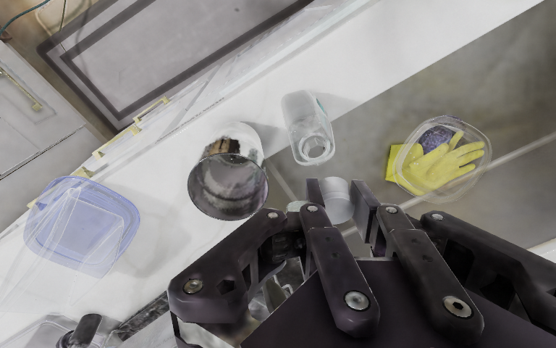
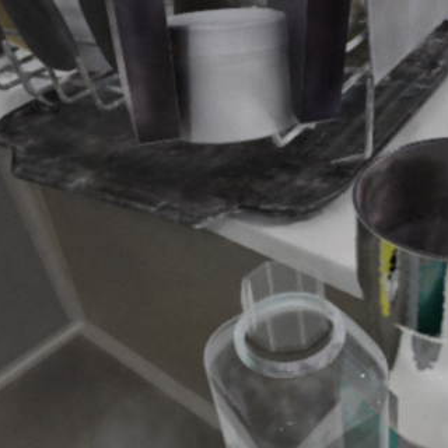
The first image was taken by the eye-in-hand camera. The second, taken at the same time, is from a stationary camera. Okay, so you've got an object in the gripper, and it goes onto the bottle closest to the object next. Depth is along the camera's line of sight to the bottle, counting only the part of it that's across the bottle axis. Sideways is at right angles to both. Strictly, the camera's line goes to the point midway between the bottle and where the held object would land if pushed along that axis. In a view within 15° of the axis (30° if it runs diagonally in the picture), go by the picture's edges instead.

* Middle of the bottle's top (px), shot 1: (317, 154)
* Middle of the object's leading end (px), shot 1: (330, 190)
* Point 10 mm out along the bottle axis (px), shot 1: (320, 161)
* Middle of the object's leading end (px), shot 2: (233, 124)
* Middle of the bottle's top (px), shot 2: (282, 284)
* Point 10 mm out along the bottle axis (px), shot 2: (277, 245)
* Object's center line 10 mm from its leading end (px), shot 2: (226, 69)
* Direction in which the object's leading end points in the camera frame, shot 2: [0.06, 0.89, 0.46]
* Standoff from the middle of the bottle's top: 32.7 mm
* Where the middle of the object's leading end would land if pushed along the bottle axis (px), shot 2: (256, 263)
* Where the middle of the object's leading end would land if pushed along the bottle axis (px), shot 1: (320, 165)
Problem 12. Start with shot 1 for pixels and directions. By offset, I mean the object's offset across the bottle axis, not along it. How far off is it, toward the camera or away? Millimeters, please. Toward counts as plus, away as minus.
-9.5 mm
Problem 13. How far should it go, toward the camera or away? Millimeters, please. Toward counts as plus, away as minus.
+9.5 mm
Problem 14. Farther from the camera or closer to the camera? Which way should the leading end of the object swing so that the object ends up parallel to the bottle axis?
Farther
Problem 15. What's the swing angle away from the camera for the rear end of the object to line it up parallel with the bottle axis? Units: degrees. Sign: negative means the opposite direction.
-7
